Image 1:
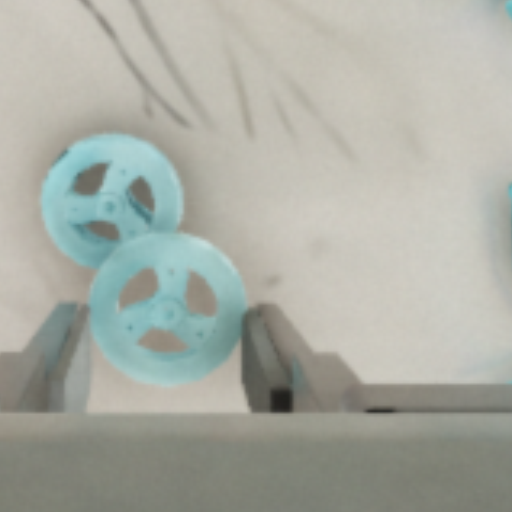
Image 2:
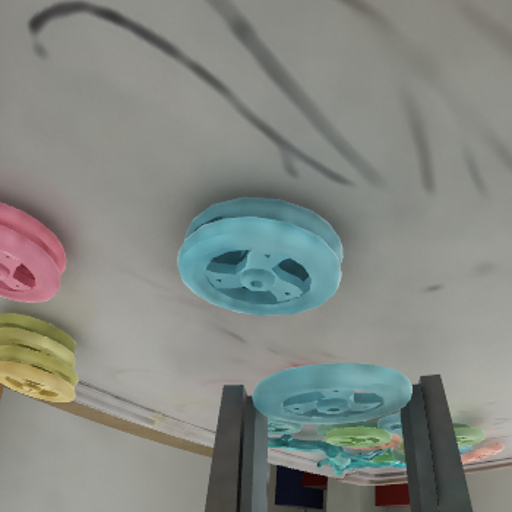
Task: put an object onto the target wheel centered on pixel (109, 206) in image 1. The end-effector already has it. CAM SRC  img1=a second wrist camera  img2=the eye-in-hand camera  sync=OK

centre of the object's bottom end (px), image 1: (167, 303)
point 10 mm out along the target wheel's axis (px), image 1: (101, 222)
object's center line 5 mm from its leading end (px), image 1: (167, 314)
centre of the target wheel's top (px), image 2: (257, 284)
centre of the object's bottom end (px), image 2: (331, 385)
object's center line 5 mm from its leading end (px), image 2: (333, 410)
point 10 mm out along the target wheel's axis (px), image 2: (251, 334)
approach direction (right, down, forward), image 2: [0.04, -0.83, 0.56]
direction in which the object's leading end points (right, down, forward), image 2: [-0.03, -0.83, 0.56]
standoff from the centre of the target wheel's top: 14.4 mm
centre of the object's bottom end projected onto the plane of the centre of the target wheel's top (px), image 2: (333, 319)
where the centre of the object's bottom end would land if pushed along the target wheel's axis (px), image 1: (171, 273)

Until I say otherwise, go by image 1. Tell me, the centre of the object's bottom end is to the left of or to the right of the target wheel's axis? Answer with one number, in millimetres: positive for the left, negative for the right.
-16.9

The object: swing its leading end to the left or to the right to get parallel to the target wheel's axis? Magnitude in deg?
4 deg right

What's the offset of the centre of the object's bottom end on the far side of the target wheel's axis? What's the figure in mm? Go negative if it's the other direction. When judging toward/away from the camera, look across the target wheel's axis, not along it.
10.5
